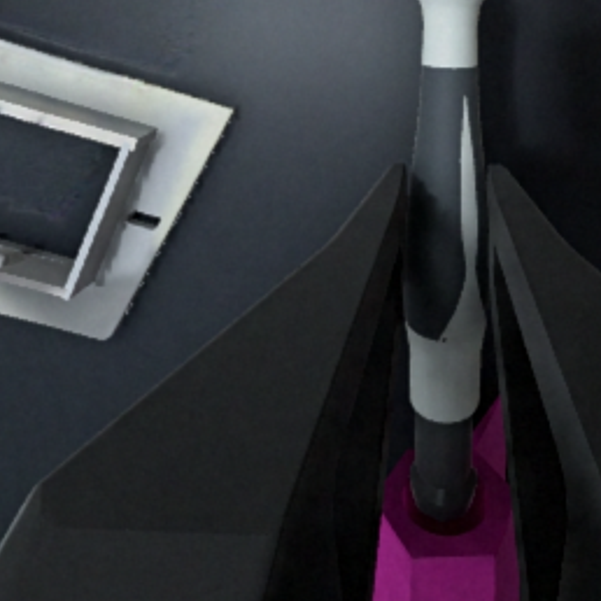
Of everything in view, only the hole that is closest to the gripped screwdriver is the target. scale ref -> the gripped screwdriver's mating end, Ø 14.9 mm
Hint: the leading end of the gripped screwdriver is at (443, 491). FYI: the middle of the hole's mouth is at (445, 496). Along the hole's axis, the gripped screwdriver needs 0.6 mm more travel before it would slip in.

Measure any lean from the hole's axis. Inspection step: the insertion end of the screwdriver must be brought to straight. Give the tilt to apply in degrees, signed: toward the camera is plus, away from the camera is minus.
4°
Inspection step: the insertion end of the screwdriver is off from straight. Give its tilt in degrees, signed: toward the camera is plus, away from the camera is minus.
-4°
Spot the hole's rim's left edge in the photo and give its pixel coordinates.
(402, 493)
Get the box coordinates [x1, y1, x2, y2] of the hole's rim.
[402, 462, 489, 536]
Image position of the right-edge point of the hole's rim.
(489, 499)
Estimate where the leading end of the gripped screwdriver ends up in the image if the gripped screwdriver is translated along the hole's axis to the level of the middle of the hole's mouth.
(443, 495)
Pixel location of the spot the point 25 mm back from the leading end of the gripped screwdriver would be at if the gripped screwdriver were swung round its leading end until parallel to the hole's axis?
(445, 356)
